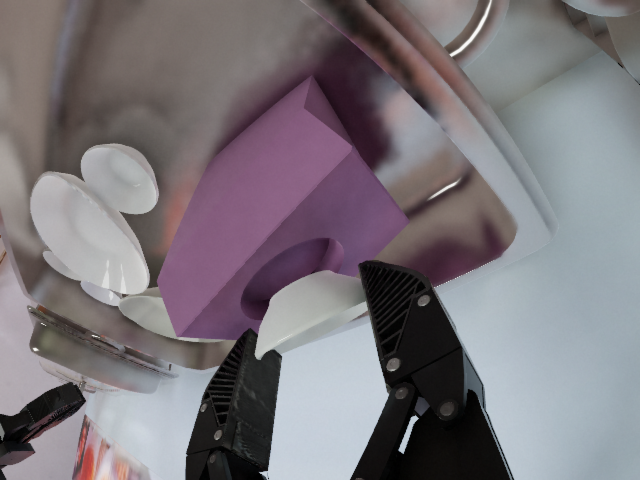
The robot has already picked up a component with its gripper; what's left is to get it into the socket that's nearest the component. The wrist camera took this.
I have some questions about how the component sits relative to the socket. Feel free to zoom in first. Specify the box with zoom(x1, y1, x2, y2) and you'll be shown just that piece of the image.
zoom(220, 190, 400, 370)
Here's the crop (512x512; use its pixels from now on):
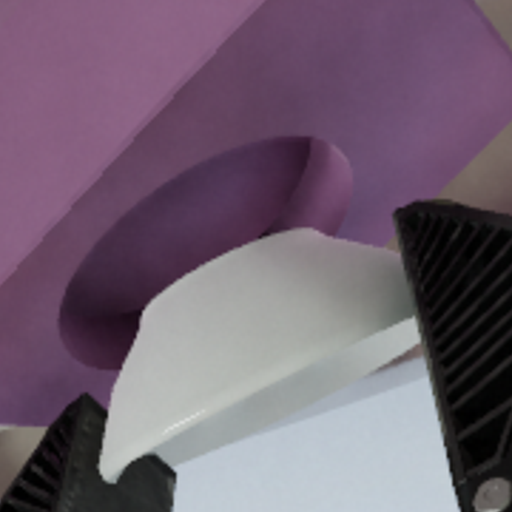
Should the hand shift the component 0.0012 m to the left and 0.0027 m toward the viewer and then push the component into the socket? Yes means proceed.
No. That move goes the wrong way. Tilt the component's back end 8° to the right and 13° toward the viewer, pivoting on its leading end. Move the component 0.0012 m to the left and 0.0027 m away from the viewer. Then guide it straight in.
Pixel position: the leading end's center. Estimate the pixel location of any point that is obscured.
[231, 279]
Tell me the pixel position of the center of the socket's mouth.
[213, 264]
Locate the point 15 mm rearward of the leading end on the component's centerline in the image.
[269, 353]
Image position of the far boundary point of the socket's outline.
[252, 319]
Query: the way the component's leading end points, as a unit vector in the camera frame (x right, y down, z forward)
[-0.45, -0.83, 0.33]
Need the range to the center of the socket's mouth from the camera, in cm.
17.0 cm
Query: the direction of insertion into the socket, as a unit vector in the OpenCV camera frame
[-0.54, -0.66, 0.52]
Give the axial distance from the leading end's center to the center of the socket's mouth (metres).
0.0060
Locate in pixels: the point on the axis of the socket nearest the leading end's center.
[230, 288]
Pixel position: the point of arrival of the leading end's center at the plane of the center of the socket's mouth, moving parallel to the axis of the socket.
[214, 254]
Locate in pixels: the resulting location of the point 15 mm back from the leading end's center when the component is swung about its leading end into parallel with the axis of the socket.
[276, 342]
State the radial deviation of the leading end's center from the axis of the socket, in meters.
0.0030
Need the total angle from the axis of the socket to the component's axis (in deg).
15
